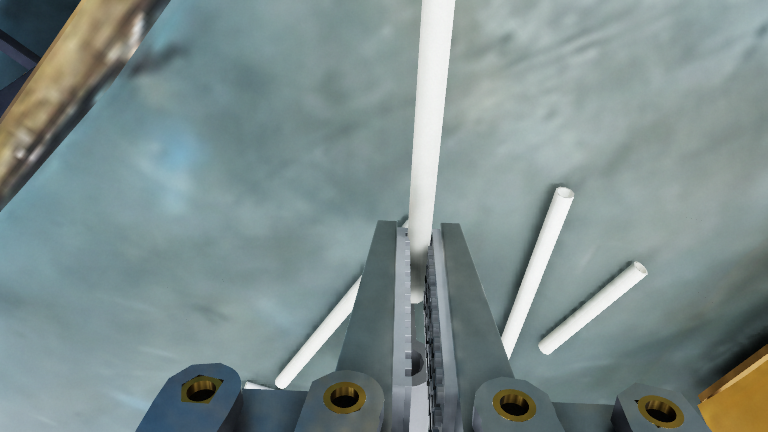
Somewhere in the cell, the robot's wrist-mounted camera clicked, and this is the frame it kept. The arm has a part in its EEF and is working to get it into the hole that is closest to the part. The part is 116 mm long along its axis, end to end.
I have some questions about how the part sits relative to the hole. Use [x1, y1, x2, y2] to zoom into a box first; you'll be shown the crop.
[200, 142, 490, 432]
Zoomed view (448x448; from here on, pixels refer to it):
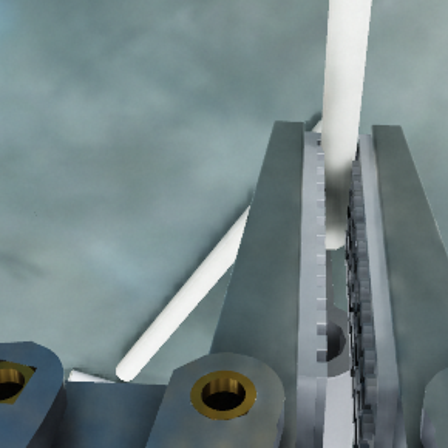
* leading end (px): (331, 236)
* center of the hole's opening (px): (320, 339)
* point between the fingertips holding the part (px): (334, 197)
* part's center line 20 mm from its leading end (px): (338, 153)
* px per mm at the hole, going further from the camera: 4.3
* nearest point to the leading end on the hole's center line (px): (330, 222)
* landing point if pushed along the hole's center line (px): (321, 353)
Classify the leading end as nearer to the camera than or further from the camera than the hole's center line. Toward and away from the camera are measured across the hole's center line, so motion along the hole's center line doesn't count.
nearer
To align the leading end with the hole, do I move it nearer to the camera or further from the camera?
further
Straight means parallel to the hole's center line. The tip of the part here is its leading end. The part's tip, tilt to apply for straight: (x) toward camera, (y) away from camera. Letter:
x
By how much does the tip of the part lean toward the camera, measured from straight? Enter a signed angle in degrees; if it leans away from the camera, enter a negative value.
-4°
